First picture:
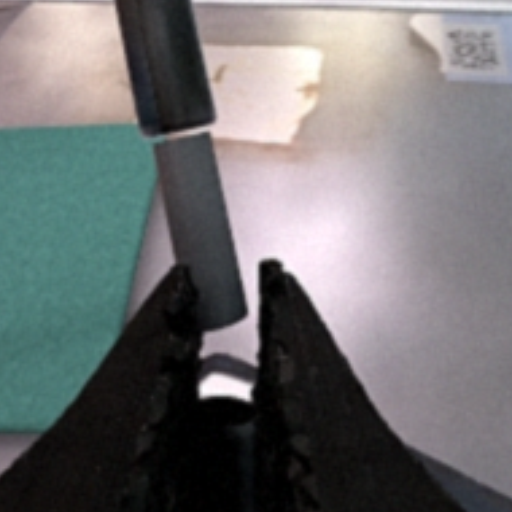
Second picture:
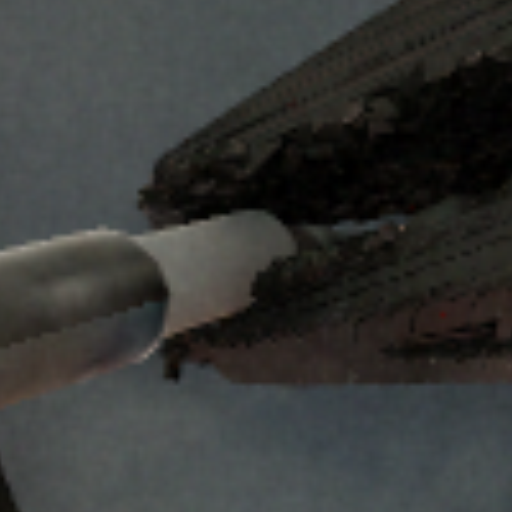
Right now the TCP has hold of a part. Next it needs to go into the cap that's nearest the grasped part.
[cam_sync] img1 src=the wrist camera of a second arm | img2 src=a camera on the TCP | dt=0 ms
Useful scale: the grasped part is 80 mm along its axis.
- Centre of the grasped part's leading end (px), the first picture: (218, 320)
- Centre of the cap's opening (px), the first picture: (222, 411)
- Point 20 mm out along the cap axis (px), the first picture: (228, 247)
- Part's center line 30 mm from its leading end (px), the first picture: (171, 88)
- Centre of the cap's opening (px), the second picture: (286, 278)
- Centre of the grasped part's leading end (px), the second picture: (253, 256)
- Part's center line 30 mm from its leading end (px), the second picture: (72, 308)
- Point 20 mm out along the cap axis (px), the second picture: (163, 252)
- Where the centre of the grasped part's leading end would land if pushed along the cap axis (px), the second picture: (322, 272)
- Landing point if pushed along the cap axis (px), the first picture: (214, 423)

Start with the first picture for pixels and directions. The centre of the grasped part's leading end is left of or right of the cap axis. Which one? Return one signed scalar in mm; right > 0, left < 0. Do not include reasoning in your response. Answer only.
-1

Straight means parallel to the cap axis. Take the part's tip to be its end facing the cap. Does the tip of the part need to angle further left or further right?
Further left

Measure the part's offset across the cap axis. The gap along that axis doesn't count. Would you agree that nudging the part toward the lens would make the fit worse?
Yes
